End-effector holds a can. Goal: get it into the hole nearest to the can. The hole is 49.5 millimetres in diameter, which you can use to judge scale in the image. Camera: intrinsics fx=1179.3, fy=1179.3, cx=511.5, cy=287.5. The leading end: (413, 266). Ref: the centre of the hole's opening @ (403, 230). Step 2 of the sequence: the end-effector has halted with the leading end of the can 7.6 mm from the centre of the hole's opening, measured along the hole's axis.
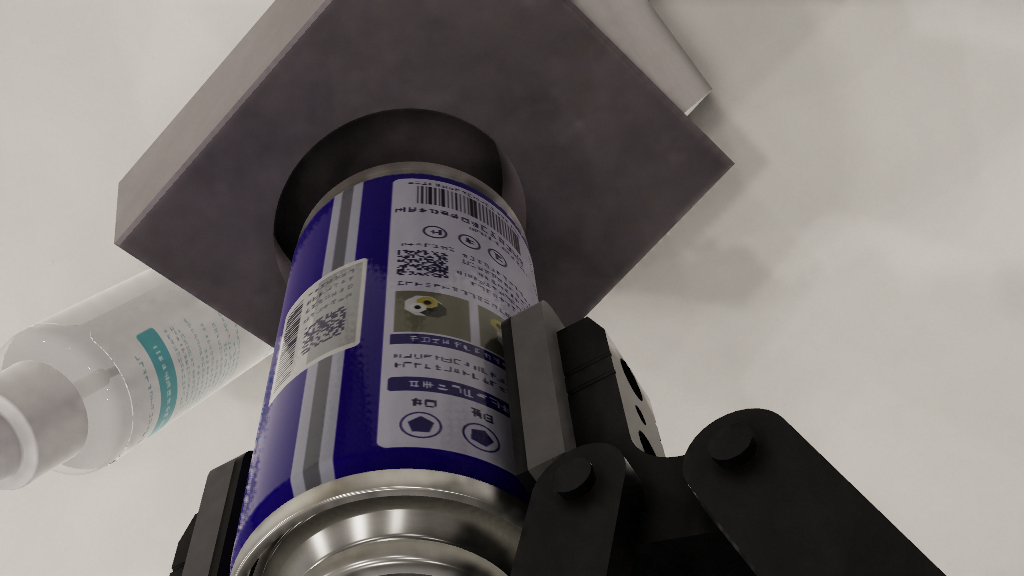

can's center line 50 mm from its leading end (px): (409, 428)
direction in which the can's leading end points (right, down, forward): [-0.06, -0.51, 0.86]
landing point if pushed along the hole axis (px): (406, 249)
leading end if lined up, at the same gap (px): (410, 247)
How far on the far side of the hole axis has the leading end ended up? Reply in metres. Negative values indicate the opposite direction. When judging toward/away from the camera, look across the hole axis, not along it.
0.0041
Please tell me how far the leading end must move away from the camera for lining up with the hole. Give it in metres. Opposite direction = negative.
-0.0041
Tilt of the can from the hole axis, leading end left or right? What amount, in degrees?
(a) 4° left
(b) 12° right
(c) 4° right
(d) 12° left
b
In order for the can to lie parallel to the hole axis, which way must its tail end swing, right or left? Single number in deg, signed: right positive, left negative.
12
